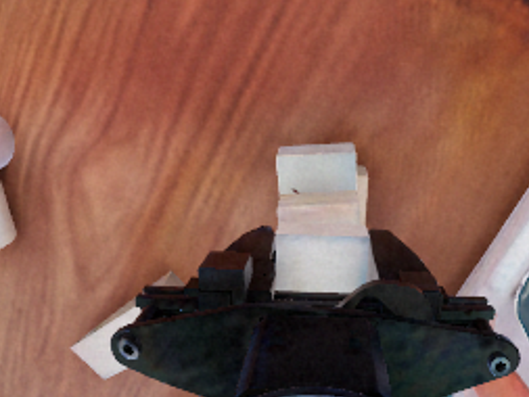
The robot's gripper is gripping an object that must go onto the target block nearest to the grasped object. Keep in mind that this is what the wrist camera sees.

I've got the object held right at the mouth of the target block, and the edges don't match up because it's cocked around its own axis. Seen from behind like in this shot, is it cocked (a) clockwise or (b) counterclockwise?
a
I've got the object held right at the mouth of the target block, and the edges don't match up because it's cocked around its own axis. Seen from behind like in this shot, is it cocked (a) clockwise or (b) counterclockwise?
a
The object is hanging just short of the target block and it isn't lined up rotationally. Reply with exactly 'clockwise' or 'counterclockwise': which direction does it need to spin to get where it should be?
counterclockwise
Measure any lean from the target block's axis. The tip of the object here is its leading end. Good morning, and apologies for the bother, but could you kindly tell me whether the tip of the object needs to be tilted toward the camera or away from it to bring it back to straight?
Toward
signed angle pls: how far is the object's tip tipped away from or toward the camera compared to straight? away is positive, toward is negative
+9.2°
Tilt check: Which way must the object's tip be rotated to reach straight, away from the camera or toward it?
The tip must be rotated 9.2° toward the camera.
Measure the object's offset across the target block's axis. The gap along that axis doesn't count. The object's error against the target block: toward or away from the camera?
Away
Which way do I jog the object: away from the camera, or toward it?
toward
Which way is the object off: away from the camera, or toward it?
away
